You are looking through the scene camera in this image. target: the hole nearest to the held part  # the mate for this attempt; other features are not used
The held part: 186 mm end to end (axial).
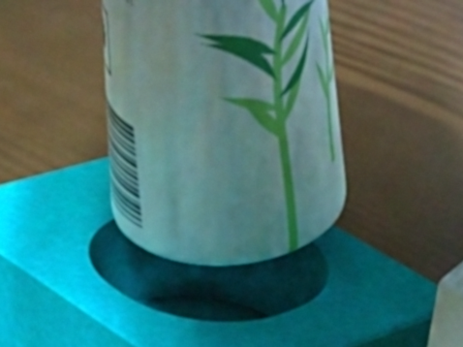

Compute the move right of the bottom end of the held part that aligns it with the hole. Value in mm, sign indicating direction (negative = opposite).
-2.8
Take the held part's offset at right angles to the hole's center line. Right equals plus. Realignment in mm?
-2.8 mm
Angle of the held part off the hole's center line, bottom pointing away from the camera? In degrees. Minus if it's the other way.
6.6
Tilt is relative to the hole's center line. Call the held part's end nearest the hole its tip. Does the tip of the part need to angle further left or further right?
Further left
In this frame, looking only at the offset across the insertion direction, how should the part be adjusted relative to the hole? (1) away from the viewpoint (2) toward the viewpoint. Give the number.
2
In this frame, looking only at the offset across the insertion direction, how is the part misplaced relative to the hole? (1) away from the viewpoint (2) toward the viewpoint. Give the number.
1
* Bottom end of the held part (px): (229, 203)
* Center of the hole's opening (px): (209, 258)
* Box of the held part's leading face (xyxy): [114, 144, 345, 268]
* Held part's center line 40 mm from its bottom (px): (216, 31)
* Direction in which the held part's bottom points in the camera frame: [0.05, 0.80, 0.60]
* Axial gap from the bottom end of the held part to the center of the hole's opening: 7.5 mm
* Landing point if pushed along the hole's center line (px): (225, 235)
